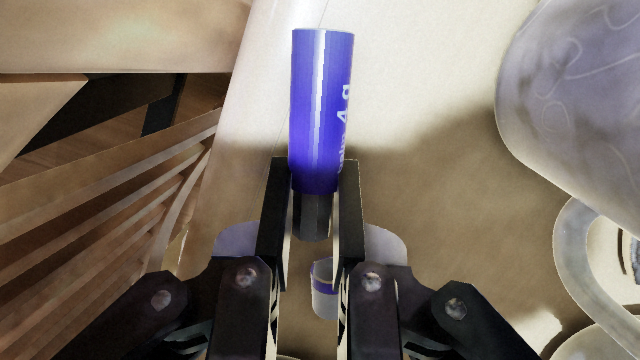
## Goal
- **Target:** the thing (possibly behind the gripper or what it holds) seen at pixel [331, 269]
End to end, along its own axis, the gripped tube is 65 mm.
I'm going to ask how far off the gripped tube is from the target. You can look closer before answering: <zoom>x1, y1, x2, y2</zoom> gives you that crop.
<zoom>100, 20, 440, 360</zoom>
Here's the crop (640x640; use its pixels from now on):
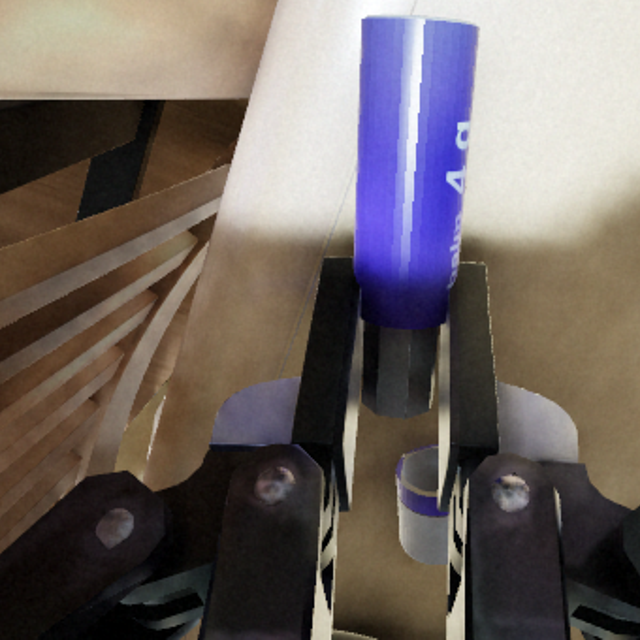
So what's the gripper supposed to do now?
Tilt the gripped tube's tail end 5.2 degrees left and 3.8 degrees to the near side, pivoting on its leading end. Shift the gripped tube 8 mm right and 13 mm to the far side. Then slide it straight in.
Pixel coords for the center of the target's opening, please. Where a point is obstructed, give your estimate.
(436, 469)
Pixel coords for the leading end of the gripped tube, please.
(397, 400)
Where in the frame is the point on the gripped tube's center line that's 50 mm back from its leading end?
(415, 123)
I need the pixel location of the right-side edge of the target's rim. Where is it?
(469, 468)
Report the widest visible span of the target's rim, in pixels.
67 px
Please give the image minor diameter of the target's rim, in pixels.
44 px
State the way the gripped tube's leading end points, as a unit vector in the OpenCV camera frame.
[-0.07, 0.94, 0.34]
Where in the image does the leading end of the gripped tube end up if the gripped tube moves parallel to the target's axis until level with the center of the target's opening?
(402, 513)
